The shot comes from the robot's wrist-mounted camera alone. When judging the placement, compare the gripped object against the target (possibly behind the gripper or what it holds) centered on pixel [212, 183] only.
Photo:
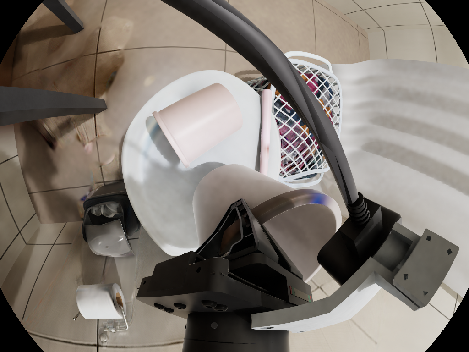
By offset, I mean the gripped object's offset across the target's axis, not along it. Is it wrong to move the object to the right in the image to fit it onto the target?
Yes
